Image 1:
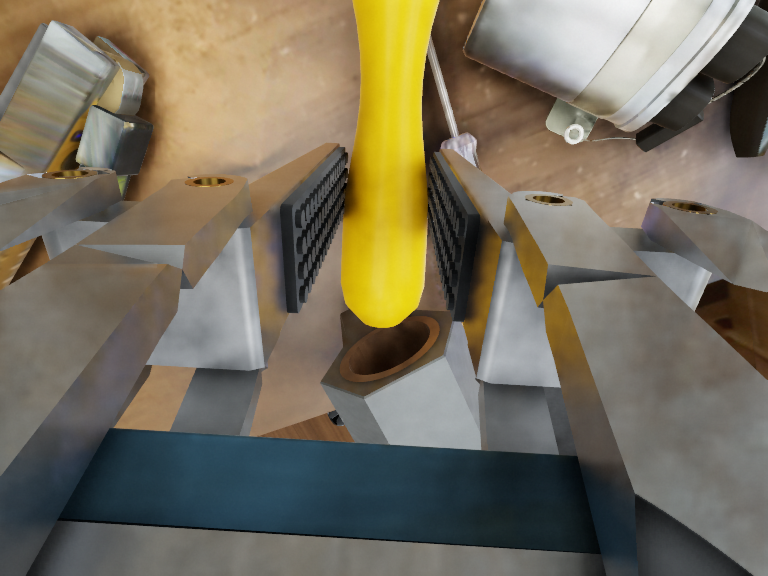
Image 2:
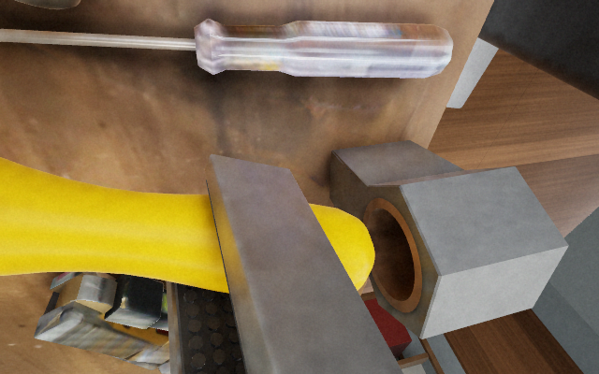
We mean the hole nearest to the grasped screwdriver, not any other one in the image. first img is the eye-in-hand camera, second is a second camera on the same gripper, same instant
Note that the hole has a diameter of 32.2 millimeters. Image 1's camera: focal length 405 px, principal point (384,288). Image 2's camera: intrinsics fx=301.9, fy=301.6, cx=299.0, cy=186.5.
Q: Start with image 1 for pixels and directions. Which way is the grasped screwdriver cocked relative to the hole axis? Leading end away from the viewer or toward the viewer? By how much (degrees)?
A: Away, 7°

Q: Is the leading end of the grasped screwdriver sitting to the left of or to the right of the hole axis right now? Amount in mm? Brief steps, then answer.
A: Leading end at (381,319), hole at (388,346)
Gap along the axis ≈ 10.6 mm
Pushed straight in, it lands at (393,343)
Its miss has a component of 5.6 px to the right
Scale that way ≈ 2.76 px/mm
Offset = 5.6 / 2.76 = 2.0 mm
Answer: Right, 2.0 mm
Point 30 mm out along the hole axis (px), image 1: (352,274)
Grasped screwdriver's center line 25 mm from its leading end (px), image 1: (383,251)
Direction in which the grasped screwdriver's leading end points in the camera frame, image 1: [-0.03, 0.93, 0.36]
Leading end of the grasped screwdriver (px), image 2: (359,255)
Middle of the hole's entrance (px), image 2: (387,253)
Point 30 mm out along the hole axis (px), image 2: (305,270)
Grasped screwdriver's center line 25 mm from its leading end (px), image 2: (297,249)
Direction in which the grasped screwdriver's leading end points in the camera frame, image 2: [0.85, 0.18, 0.50]
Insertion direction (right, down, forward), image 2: [0.97, -0.15, 0.21]
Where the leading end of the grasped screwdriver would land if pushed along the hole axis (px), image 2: (387,249)

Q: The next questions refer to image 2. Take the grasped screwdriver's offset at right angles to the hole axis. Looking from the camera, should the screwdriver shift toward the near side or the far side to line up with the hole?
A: Far side
